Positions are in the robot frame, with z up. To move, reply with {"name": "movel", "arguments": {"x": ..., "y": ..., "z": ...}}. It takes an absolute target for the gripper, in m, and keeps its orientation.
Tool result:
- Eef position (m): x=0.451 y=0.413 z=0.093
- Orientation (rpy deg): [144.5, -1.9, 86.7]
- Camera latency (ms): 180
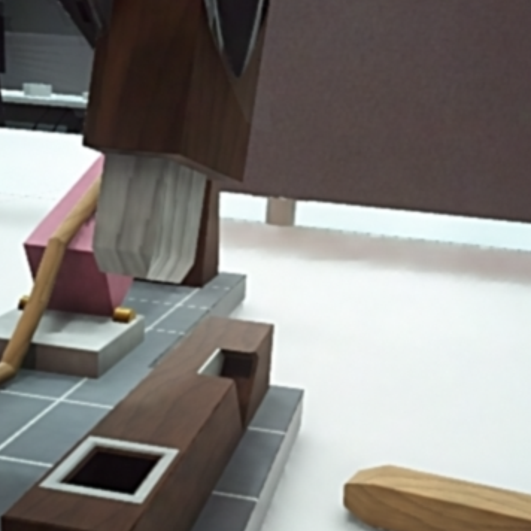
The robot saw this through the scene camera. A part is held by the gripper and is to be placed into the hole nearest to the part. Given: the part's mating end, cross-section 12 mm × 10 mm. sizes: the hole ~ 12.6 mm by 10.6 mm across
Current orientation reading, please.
[144.5, -1.9, 86.7]

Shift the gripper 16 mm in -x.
{"name": "movel", "arguments": {"x": 0.435, "y": 0.413, "z": 0.093}}

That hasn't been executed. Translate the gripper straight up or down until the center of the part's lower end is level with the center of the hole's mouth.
{"name": "movel", "arguments": {"x": 0.451, "y": 0.413, "z": 0.062}}
